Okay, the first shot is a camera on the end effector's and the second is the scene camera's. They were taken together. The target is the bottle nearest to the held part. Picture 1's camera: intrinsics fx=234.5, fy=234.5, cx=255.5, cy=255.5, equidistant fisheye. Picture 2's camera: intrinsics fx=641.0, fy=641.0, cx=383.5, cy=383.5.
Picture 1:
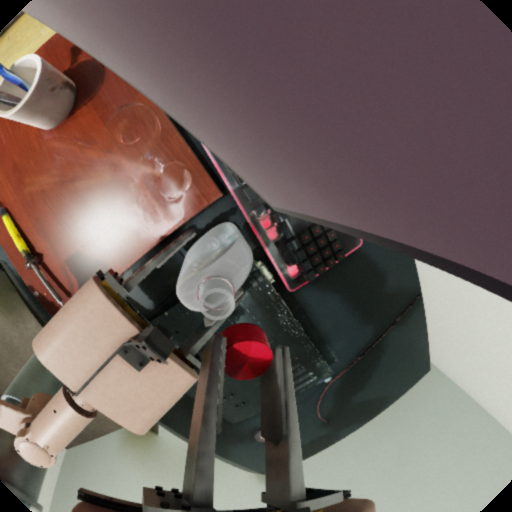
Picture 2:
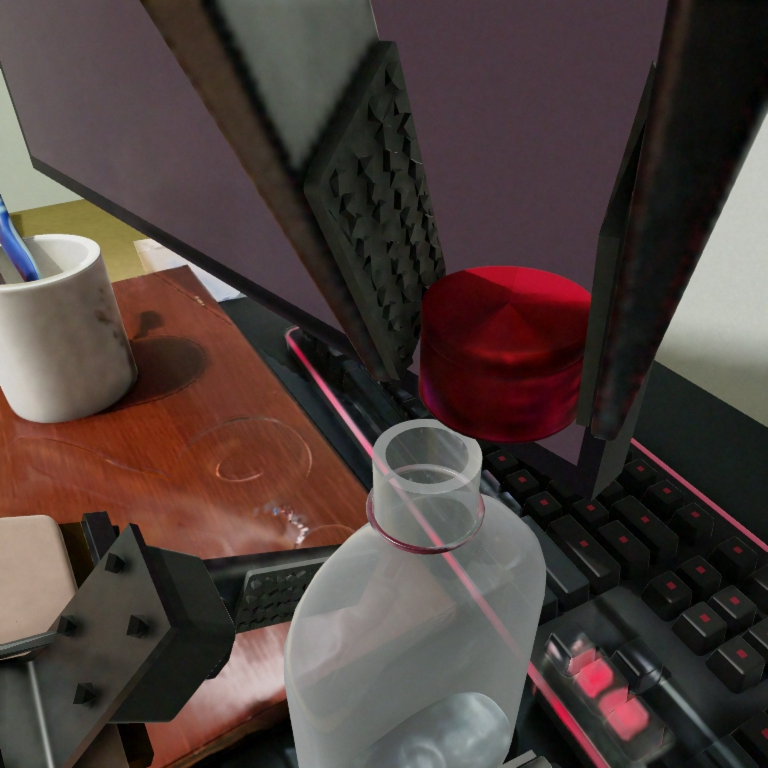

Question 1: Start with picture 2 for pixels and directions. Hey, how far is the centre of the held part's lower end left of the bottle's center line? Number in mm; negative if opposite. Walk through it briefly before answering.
Leading end at (500, 388), bottle at (427, 454)
Gap along the axis ≈ 28.9 mm
Pushed straight on, it lands at (487, 497)
Its miss has a component of 63.5 px right
Scale that way ≈ 4.59 px/mm
Offset = 63.5 / 4.59 = 13.8 mm
So: -13.8
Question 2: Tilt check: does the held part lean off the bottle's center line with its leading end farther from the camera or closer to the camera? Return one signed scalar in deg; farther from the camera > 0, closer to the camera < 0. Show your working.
Leading end at (500, 388)
10 mm back along its center line: (505, 342)
If it were straight, that would be at (505, 342)
The difference has a component of 0.1 px closer to the camera
At about 3.09 px/mm, that's 0.1 / 3.09 = 0.0 mm
Its back end leans asin(0.0 / 10) = 0° that way
So: 0
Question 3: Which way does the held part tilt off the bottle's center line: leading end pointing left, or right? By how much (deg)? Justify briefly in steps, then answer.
Leading end at (500, 388)
10 mm back along its center line: (505, 342)
If it were straight, that would be at (505, 342)
The difference has a component of 0.5 px left
At about 5.82 px/mm, that's 0.5 / 5.82 = 0.1 mm
Its back end leans asin(0.1 / 10) = 1° that way, so its leading end points right
So: 1° right
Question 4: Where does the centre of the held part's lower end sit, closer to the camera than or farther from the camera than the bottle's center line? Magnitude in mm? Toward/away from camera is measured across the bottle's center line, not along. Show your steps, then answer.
Picture 2: leading end at (500, 388), bottle at (427, 454)
Picture 1: leading end at (242, 343), bottle at (217, 304)
Let g be the gap along the axis, d the offset away from picture 2's camera, and s the offset to the right in picture 2
s ≈ 13.8 mm
In picture 2 it looks 12.5 mm out along the axis: 0.74 g + 0.68 d - 0.04 s = 12.5
In picture 1 it looks 25.5 mm out along the axis: 0.47 g - 0.88 d + 0.11 s = 25.5
Solving: g = 28.6 mm, d = -12.0 mm
So: 12.0 mm closer
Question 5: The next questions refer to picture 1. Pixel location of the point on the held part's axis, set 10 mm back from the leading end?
(244, 353)
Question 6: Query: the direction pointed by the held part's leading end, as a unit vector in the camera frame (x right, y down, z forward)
[-0.20, -0.28, 0.94]
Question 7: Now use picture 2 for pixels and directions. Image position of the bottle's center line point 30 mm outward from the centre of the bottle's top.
(430, 343)
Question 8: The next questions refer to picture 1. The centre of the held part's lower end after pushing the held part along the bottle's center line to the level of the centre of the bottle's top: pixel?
(236, 319)
